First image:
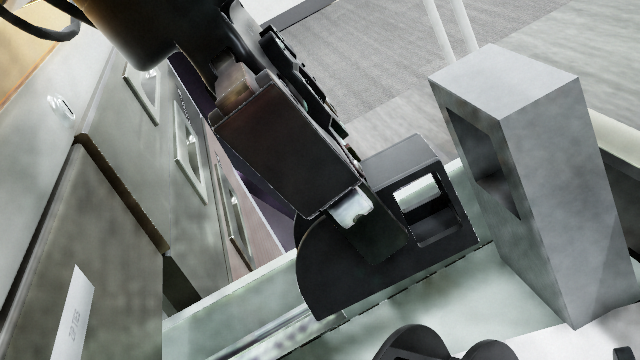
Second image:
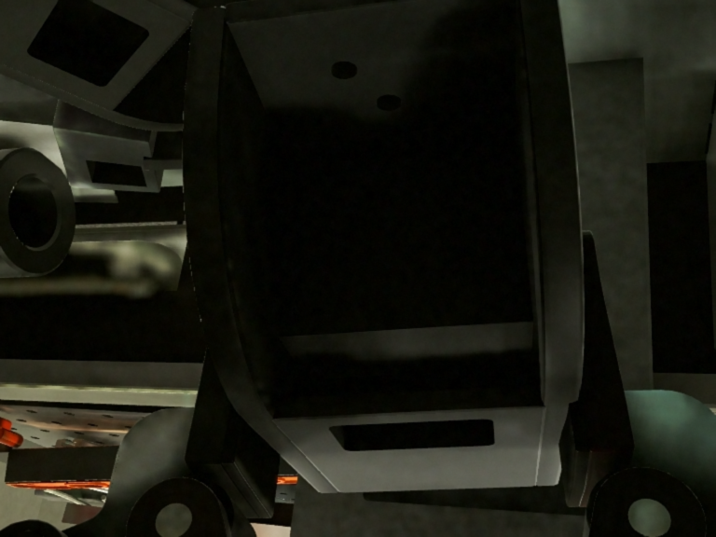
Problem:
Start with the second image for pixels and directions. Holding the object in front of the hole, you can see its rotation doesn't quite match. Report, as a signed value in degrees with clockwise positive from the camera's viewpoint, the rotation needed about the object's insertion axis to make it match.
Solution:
+7 degrees

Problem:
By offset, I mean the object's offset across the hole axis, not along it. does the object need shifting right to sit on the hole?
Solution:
yes

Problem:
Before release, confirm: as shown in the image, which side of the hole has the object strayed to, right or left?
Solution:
Left

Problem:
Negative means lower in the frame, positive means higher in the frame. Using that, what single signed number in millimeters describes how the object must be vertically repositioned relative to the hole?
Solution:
+1.1 mm

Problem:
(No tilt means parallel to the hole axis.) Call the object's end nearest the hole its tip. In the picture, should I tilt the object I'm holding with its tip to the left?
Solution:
No
